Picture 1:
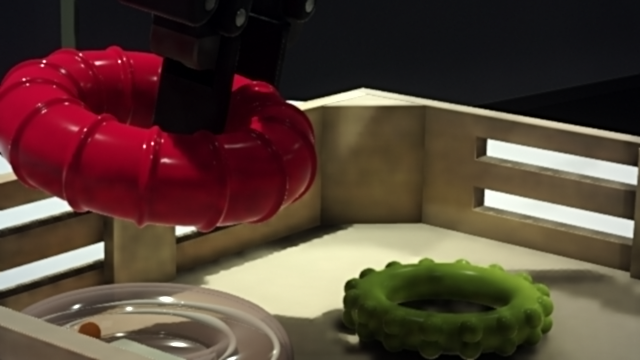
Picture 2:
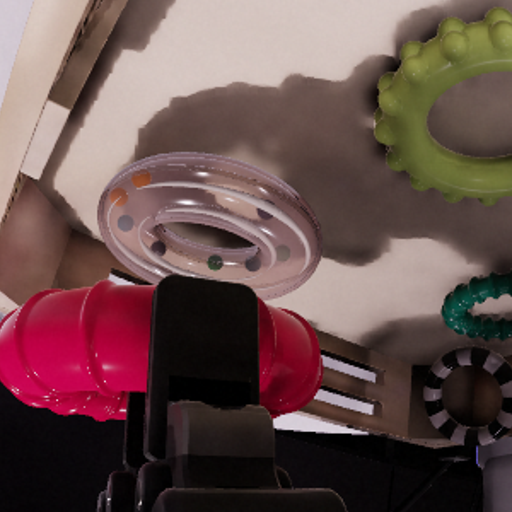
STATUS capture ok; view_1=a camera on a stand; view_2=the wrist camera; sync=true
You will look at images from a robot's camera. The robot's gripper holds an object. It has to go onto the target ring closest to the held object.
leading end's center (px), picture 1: (148, 177)
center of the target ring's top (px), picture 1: (141, 321)
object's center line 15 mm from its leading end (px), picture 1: (156, 129)
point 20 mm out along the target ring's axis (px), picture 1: (140, 252)
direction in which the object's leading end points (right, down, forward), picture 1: [-0.19, 0.92, 0.35]
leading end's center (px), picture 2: (159, 323)
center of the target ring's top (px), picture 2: (201, 263)
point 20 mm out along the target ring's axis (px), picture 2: (190, 313)
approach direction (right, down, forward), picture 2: [0.19, -0.82, 0.54]
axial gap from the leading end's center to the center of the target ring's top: 34.6 mm
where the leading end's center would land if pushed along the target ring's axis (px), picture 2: (185, 225)
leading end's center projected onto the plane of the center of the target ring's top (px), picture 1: (149, 290)
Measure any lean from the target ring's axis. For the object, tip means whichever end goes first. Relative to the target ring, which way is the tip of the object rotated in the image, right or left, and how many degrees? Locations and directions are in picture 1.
Left, 9 degrees
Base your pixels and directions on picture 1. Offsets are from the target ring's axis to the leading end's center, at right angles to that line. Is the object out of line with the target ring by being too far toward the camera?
No
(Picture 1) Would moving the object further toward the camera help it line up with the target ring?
Yes
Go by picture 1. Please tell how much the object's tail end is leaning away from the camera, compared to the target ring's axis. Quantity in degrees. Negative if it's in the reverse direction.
-7
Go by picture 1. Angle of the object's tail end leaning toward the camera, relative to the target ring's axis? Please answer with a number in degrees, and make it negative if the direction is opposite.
7
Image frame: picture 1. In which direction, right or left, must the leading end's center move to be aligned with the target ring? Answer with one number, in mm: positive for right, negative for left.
-2.4
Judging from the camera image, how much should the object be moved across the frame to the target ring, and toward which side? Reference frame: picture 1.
2.4 mm toward the left
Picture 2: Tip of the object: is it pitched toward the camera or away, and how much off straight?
Toward, 3°
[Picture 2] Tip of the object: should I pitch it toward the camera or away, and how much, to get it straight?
Away, 3°
